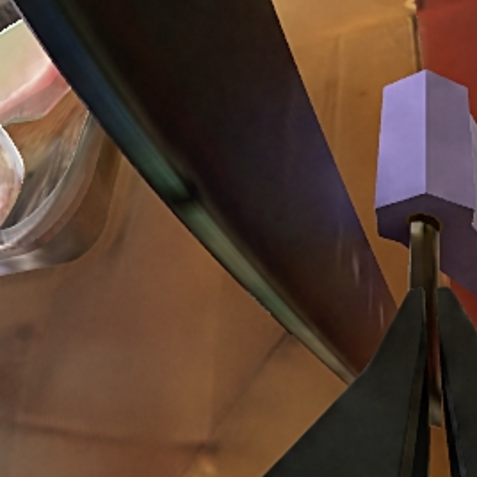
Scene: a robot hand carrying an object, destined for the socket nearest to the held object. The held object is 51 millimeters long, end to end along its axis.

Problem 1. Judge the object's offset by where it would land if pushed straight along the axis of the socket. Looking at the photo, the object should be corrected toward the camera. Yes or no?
Yes
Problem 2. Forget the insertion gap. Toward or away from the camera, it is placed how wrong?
Too far away from the camera
